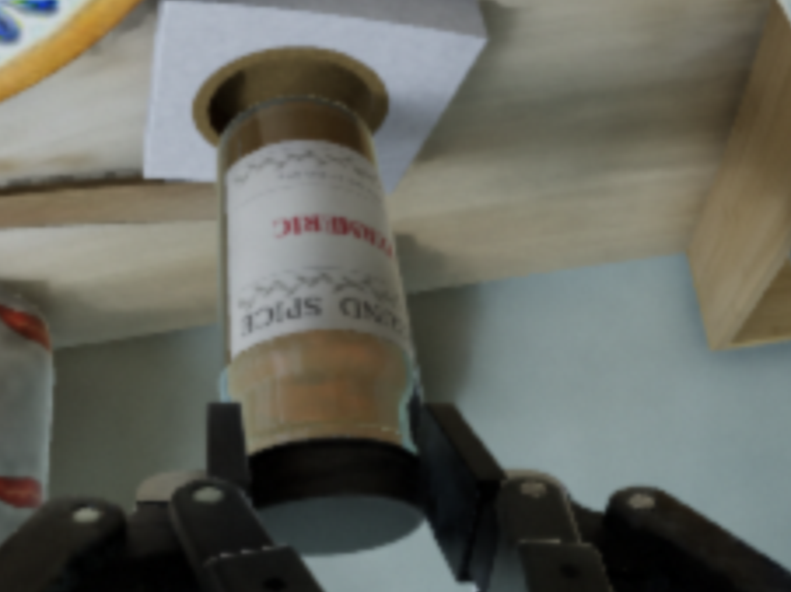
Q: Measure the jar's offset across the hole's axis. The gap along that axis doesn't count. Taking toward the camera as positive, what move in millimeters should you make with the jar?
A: 9.1 mm
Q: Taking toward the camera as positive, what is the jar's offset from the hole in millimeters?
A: -9.1 mm
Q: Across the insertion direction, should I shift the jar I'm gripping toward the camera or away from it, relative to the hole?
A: I should shift it toward the camera.
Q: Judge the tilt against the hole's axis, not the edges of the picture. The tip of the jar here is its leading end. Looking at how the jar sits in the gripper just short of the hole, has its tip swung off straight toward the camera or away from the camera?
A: Its tip has swung 11° away from the camera.
